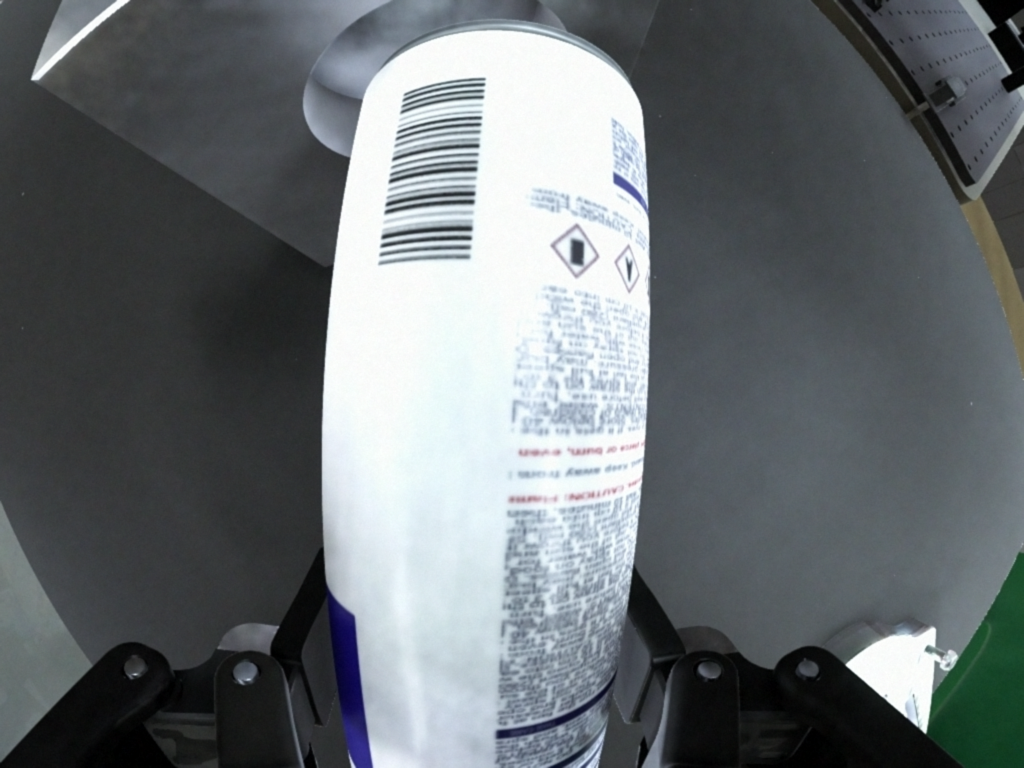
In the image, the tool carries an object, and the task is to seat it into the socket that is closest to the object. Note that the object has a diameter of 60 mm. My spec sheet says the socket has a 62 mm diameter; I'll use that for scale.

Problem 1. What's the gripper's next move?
Swing the object's back end 20 deg to the right and 3 deg away from the viewer, pivoting on its leading end. Move the object 11.5 mm to the left and 1.9 mm toward the viewer. Then guide it straight in.
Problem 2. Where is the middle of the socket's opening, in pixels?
(441, 89)
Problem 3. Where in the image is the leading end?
(502, 109)
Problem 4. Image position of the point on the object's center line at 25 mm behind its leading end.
(495, 207)
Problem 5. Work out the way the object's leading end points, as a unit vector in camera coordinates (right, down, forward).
[0.05, -1.00, 0.02]
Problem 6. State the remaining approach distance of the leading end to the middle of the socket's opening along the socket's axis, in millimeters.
9.9 mm
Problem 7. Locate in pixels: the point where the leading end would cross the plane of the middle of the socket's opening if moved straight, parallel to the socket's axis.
(490, 78)
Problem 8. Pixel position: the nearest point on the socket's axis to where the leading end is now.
(451, 121)
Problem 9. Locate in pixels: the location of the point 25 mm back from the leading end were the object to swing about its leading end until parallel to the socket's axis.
(538, 203)
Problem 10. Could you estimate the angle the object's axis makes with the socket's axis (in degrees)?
20
